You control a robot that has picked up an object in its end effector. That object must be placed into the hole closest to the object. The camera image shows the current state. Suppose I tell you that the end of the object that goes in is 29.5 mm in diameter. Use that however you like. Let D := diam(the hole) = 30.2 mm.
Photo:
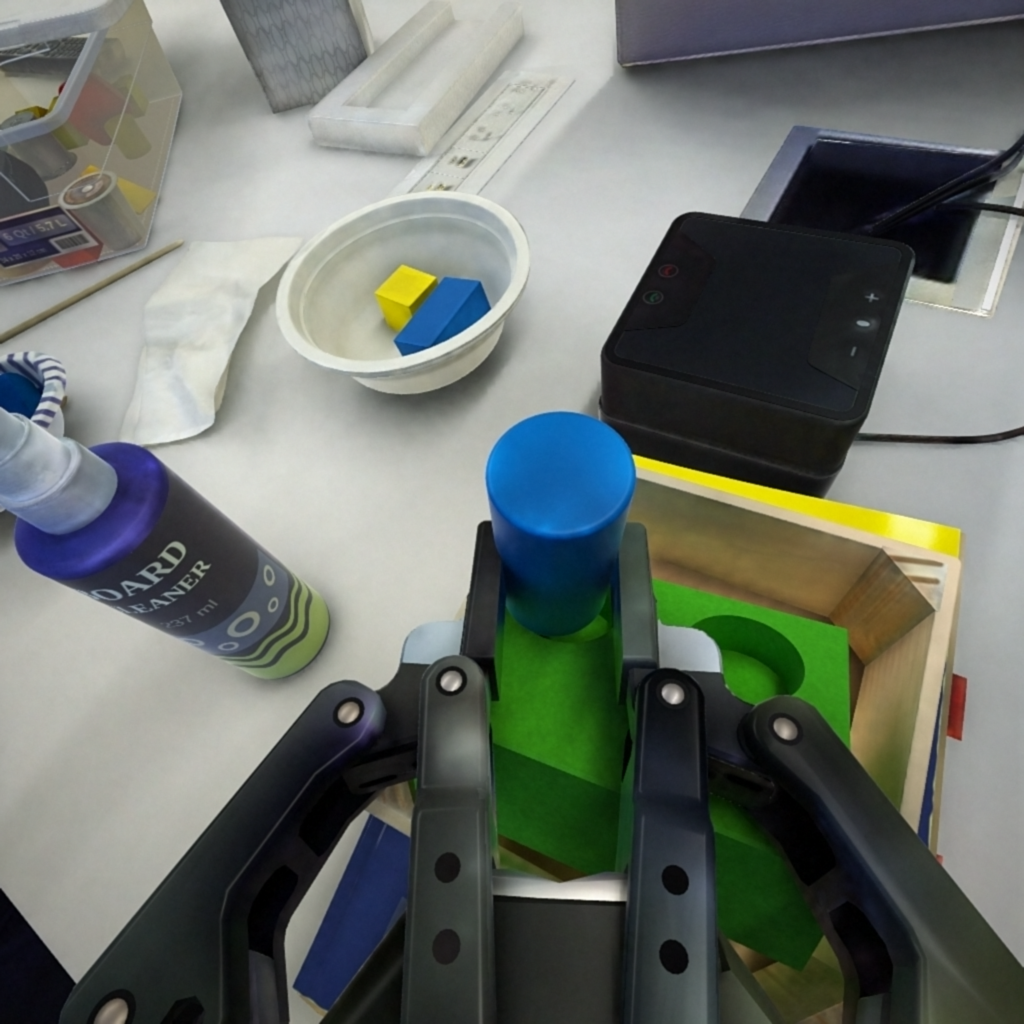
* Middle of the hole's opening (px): [567, 604]
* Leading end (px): [554, 586]
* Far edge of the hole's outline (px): [568, 571]
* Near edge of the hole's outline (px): [566, 642]
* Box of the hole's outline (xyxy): [516, 571, 620, 642]
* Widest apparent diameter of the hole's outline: 105 px
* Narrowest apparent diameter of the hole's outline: 71 px
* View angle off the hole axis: 48°
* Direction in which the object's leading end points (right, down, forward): [0.05, 0.49, 0.87]
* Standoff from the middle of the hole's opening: 7 mm
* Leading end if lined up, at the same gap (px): [568, 585]
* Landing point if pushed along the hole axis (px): [553, 605]
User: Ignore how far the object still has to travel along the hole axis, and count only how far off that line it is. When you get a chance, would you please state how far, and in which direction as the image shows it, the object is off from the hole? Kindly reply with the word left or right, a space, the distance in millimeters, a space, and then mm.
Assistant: left 4 mm
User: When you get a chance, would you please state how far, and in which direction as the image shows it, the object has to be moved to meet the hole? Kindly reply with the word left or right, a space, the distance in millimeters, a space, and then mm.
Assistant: right 4 mm
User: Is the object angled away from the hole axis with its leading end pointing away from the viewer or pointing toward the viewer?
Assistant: Away
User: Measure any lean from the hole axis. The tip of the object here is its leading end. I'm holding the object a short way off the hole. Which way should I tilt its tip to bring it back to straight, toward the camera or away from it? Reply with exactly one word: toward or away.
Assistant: toward
